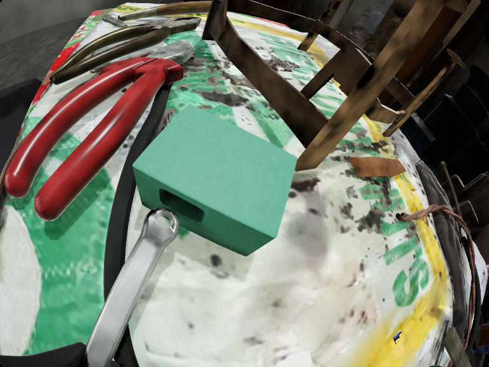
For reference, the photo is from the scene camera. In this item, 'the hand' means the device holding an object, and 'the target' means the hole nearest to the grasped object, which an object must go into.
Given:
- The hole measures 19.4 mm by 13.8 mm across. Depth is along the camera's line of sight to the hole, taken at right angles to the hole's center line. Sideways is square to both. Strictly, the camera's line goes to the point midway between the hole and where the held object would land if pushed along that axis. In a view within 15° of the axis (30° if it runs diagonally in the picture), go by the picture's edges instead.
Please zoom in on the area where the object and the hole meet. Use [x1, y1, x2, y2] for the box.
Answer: [50, 150, 260, 360]
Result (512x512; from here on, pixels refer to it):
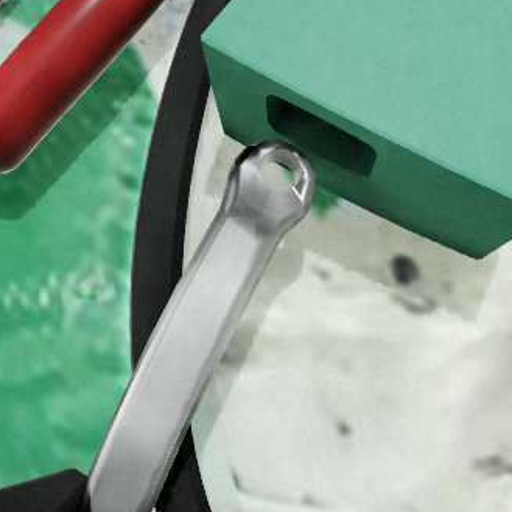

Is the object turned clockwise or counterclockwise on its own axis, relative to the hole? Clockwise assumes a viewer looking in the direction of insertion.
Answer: Clockwise

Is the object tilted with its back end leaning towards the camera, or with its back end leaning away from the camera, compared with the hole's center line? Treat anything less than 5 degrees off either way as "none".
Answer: none

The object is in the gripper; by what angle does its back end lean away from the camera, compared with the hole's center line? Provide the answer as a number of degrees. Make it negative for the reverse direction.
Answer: 1

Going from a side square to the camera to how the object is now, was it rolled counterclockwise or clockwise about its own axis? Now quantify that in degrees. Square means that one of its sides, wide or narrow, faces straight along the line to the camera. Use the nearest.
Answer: Counterclockwise, 2 degrees

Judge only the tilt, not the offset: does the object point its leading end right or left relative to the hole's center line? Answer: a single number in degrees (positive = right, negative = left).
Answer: 0

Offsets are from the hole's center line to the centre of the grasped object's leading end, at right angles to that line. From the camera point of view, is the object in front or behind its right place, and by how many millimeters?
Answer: Behind, 4.3 mm

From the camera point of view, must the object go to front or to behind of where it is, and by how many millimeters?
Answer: To front, 4.3 mm

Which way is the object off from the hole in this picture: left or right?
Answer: left

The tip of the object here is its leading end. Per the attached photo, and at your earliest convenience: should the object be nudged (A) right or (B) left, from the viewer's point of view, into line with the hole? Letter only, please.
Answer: A
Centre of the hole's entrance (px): [318, 137]
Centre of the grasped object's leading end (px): [292, 150]
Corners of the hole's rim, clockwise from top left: [264, 88], [380, 148], [368, 180], [268, 128]
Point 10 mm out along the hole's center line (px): [288, 190]
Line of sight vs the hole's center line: 68 degrees
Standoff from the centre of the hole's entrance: 2.6 mm
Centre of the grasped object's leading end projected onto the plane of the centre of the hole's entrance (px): [300, 138]
